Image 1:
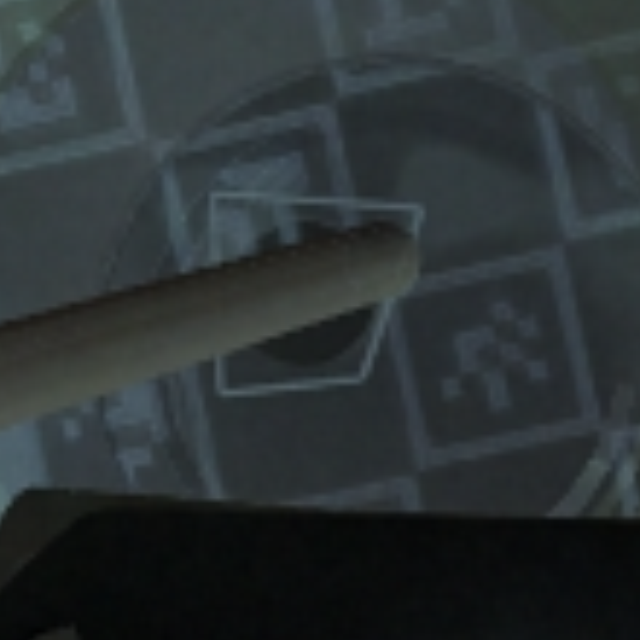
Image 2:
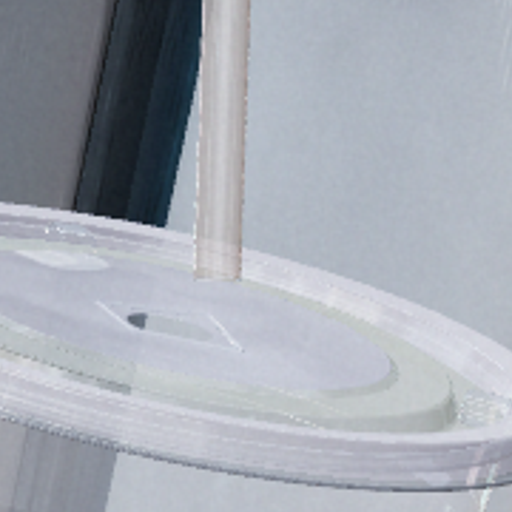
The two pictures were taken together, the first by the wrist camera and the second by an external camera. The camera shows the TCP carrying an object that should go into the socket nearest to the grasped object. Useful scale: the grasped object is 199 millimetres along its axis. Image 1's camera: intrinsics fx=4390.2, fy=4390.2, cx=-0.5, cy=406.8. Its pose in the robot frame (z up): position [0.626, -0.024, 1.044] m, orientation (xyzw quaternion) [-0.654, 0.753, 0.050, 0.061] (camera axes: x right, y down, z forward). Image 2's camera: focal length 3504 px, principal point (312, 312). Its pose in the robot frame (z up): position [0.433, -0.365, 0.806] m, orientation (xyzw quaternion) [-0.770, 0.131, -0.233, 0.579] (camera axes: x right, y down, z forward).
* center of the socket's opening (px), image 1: (304, 273)
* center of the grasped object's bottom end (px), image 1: (381, 259)
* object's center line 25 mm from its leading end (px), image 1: (293, 286)
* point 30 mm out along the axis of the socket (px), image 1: (267, 258)
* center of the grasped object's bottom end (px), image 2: (216, 280)
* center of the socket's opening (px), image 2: (182, 323)
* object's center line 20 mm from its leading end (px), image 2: (222, 117)
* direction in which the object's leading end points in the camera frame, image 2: [-0.04, 0.99, 0.10]
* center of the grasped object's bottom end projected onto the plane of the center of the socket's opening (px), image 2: (204, 339)
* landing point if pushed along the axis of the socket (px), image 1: (388, 262)

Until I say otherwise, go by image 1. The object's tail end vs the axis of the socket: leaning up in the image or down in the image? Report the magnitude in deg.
6° down

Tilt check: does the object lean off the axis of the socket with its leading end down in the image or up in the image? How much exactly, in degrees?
6° up

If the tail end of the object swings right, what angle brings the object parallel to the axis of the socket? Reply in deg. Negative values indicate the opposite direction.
10

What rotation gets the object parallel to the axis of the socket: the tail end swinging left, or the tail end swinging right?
right

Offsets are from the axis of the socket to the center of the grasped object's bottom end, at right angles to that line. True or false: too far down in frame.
False

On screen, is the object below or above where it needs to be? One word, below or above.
above
